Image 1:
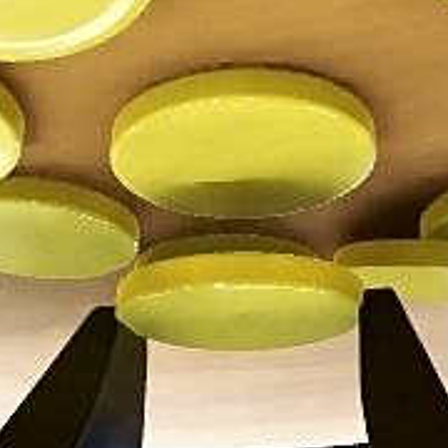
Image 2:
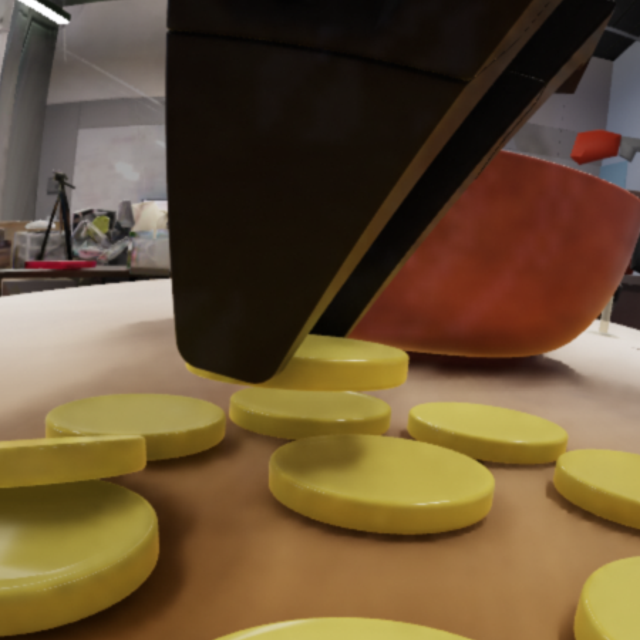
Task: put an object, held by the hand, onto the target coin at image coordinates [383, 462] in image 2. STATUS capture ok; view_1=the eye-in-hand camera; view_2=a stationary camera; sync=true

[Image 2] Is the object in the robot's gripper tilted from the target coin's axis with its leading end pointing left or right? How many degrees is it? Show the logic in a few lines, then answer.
Leading end at [296, 371]
10 mm back along its center line: [302, 294]
If it were straight, that would be at [302, 294]
The difference has a component of 0.2 px left
At about 7.91 px/mm, that's 0.2 / 7.91 = 0.0 mm
Its tail end leans asin(0.0 / 10) = 0° that way
Final answer: 0 degrees
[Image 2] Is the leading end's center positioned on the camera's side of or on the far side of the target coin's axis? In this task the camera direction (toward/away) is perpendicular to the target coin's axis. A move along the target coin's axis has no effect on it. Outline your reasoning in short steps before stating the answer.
Image 2: leading end at [296, 371], target coin at [383, 462]
Image 1: leading end at [241, 293], target coin at [243, 168]
Let g be the gap along the axis, d the offset away from image 2's camera, and s the offset to the right in image 2
s ≈ -12.1 mm
In image 2 it looks 10.5 mm out along the axis: 0.96 g + 0.29 d + 0.02 s = 10.5
In image 1 it looks -0.5 mm across the axis (right is positive): -0.93 d - 0.36 s = -0.5
Solving: g = 9.6 mm, d = 5.2 mm
Final answer: far side
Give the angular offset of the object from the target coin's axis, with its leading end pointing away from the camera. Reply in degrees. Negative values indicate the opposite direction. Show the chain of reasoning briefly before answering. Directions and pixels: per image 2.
Leading end at [296, 371]
10 mm back along its center line: [302, 294]
If it were straight, that would be at [302, 294]
The difference has a component of 0.1 px away from the camera
At about 0.69 px/mm, that's 0.1 / 0.69 = 0.1 mm
Its tail end leans asin(0.1 / 10) = 1° that way, so its leading end points towards the camera
Final answer: -1
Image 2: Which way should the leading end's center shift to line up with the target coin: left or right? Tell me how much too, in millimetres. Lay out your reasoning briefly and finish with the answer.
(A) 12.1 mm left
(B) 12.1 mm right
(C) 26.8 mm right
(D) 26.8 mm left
Leading end at [296, 371], target coin at [383, 462]
Gap along the axis ≈ 9.7 mm
Pushed straight on, it lands at [290, 444]
Its miss has a component of 93.8 px left
Scale that way ≈ 7.76 px/mm
Offset = 93.8 / 7.76 = 12.1 mm
Final answer: B
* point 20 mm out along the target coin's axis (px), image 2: [401, 303]
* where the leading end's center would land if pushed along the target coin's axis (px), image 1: [240, 217]
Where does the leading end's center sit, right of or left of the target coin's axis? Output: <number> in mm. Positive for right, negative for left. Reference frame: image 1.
-0.4
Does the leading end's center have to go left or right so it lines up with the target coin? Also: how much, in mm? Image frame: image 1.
0.4 mm right
